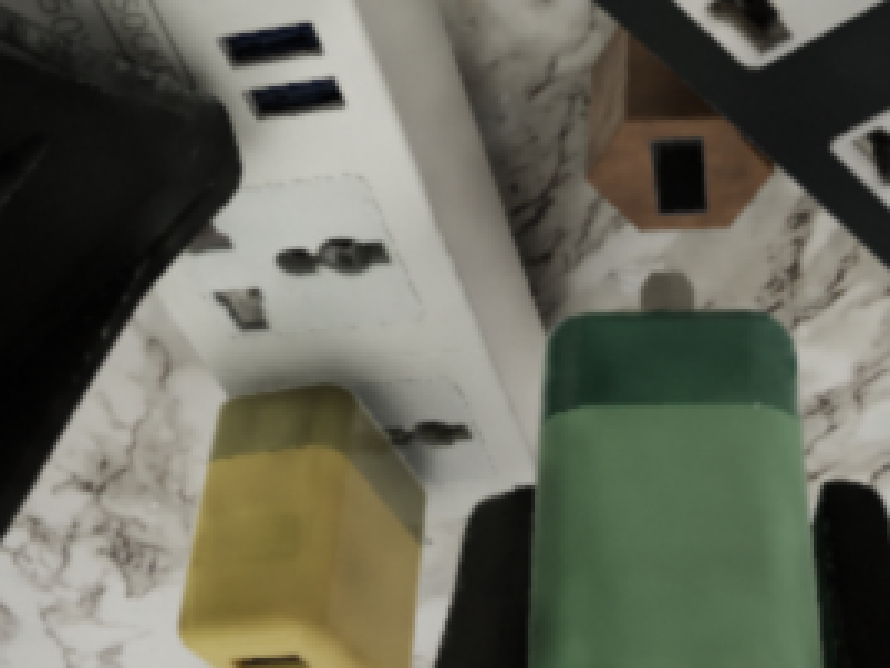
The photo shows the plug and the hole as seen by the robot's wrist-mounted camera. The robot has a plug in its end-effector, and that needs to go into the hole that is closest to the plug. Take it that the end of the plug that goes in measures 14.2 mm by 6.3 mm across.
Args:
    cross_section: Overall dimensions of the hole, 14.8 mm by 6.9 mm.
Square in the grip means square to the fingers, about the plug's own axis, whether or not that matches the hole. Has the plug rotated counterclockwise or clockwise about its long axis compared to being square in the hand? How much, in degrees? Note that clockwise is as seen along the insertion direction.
1 deg clockwise
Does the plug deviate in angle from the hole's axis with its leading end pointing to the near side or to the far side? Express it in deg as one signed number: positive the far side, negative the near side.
3
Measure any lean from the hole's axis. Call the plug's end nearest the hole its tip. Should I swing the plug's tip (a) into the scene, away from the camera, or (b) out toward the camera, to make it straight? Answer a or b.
b
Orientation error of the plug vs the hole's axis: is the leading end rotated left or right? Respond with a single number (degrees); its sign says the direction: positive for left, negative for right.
1
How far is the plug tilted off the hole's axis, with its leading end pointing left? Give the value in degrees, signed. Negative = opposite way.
1
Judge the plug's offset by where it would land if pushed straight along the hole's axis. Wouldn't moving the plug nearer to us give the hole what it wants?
No
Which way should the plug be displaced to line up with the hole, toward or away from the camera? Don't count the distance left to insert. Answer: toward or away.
away
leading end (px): [666, 308]
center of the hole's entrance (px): [679, 177]
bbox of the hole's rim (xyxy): [651, 139, 706, 212]
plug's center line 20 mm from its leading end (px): [668, 442]
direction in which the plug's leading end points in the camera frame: [-0.03, -0.84, 0.54]
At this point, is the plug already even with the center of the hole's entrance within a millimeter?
no
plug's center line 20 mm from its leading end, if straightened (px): [665, 447]
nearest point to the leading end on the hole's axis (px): [679, 347]
